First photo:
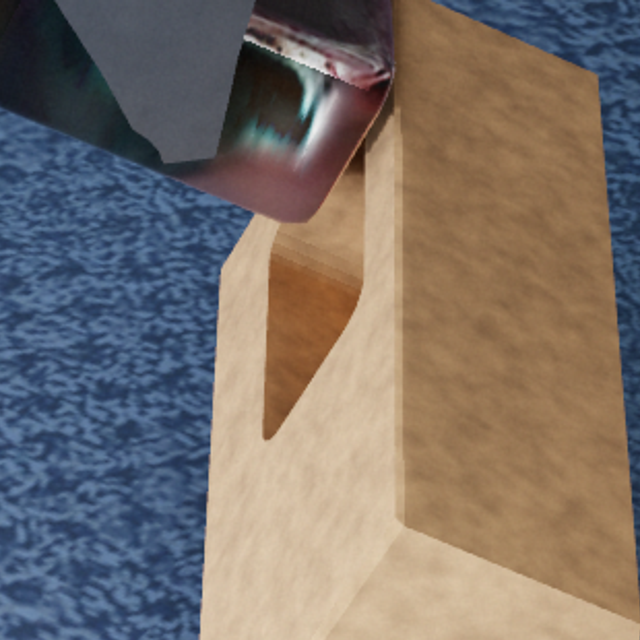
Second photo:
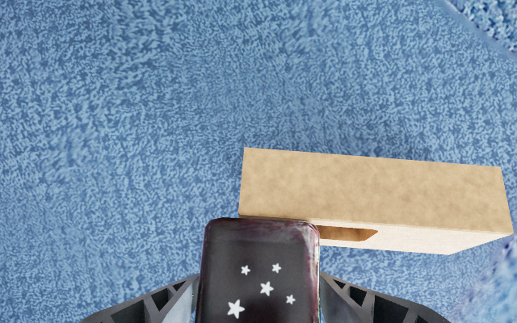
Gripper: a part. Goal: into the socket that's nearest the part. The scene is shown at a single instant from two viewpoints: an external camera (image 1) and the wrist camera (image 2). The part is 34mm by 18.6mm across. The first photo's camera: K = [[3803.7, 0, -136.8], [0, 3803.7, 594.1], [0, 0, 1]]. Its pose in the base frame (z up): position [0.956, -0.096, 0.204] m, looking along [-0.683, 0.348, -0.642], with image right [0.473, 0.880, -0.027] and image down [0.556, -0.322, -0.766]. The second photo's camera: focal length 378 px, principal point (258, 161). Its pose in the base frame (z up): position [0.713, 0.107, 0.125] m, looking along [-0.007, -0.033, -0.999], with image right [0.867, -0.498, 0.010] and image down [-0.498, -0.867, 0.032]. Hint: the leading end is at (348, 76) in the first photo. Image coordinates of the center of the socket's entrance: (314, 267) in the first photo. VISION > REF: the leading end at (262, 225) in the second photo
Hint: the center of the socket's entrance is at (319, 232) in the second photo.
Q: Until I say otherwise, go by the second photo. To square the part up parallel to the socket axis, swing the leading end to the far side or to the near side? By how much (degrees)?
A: 1° to the far side
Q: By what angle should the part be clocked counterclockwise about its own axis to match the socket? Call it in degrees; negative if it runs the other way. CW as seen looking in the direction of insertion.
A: -2
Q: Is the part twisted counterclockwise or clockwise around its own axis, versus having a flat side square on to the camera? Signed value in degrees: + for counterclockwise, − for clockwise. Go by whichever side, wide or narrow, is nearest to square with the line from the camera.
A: 0
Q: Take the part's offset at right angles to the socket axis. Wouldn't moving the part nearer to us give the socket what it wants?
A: No
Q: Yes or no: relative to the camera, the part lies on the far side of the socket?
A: No
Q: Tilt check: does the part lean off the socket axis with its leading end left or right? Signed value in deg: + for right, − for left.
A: -1
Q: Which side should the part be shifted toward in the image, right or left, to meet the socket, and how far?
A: Right, 19 mm
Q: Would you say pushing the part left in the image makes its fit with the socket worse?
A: Yes
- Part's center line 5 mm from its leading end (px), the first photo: (300, 57)
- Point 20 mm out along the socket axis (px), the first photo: (119, 184)
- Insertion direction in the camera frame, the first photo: [0.91, 0.37, 0.18]
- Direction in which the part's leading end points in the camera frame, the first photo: [0.92, 0.35, 0.19]
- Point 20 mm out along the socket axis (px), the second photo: (319, 295)
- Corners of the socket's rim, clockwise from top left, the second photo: (269, 221), (381, 229), (363, 242), (265, 234)
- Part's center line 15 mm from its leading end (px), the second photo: (259, 275)
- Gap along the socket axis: 1 mm
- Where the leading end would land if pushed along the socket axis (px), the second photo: (262, 221)
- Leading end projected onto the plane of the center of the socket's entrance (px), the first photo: (360, 82)
